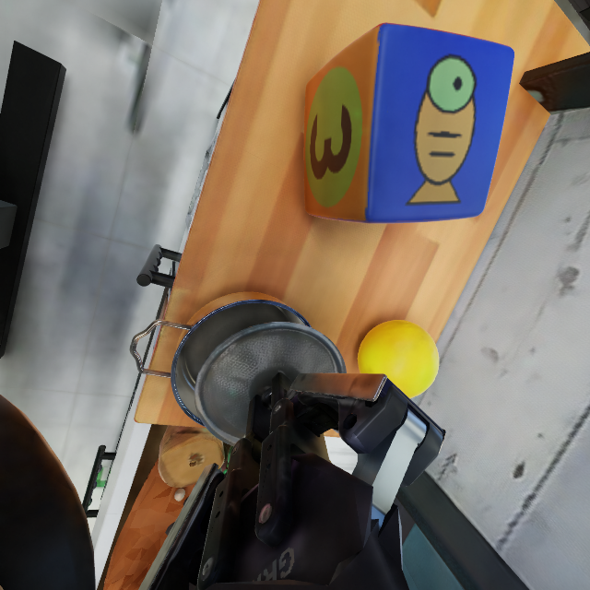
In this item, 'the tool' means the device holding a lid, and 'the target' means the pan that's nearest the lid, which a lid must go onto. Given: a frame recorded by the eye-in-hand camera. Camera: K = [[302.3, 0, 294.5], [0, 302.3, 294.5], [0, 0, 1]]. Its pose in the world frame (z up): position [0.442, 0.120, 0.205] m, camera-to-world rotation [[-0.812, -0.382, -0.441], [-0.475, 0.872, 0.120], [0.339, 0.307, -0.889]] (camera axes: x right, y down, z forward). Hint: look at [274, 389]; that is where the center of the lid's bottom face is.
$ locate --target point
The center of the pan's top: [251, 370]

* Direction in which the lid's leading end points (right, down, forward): [-0.21, -0.34, 0.92]
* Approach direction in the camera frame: [-0.34, -0.31, 0.89]
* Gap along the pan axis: 11.5 mm
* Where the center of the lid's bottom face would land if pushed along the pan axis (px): [269, 379]

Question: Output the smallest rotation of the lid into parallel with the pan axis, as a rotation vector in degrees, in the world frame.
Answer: [5, -6, 0]

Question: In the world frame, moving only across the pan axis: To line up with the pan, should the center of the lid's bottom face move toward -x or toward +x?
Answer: +x

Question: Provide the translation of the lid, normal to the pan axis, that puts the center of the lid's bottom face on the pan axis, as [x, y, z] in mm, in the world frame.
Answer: [15.4, -2.5, 0.0]

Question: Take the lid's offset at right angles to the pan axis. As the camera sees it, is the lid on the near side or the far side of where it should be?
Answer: the far side

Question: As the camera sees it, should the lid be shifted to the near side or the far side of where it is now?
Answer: the near side

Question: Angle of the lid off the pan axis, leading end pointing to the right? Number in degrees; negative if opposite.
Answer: 8

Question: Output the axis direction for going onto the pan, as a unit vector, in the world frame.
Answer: [0.00, 0.00, -1.00]
